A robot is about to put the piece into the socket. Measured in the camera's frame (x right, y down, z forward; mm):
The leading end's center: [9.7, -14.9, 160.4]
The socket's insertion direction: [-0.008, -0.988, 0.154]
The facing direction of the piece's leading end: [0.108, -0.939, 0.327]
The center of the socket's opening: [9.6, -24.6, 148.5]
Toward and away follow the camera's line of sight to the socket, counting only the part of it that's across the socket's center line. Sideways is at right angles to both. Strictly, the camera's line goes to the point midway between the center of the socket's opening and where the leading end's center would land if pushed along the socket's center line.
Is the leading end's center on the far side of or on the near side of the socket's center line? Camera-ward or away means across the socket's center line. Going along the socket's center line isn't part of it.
far side
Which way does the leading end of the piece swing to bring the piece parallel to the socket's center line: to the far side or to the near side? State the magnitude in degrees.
near side, 11°
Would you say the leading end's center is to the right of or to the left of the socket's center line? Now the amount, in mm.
left, 0.9 mm
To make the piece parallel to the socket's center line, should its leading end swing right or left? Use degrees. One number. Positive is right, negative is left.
-6
